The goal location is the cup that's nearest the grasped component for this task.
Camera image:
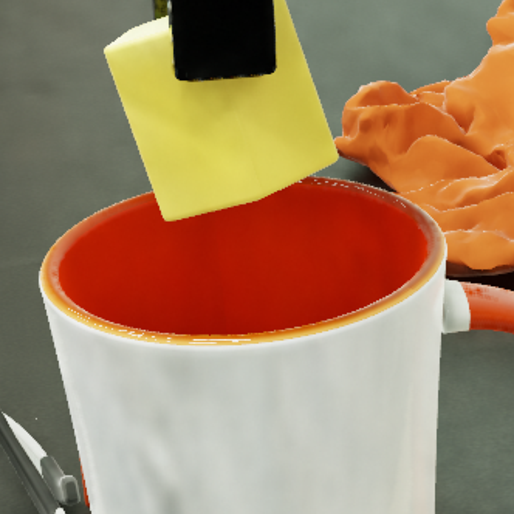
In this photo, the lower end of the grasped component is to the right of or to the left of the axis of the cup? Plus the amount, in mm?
Right, 3.0 mm
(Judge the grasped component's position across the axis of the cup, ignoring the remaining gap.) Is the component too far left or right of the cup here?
right
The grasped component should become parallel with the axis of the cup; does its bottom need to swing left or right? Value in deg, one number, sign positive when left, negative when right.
14
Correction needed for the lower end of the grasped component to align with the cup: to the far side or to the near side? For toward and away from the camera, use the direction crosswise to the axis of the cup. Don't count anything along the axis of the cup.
Far side
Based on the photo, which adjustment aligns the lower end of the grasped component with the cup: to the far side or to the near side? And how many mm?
Far side, 2.2 mm
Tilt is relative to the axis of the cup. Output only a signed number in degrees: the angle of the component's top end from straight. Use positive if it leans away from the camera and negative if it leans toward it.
14
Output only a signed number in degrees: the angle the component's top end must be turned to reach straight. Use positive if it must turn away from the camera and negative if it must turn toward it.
-14
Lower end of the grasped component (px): (250, 187)
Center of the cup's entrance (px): (241, 251)
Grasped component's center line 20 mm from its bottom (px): (219, 101)
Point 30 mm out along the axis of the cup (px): (230, 125)
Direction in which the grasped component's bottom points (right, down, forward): [0.33, 0.93, 0.17]
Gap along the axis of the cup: 15.9 mm
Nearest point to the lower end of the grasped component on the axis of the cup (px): (236, 185)
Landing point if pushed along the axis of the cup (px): (255, 254)
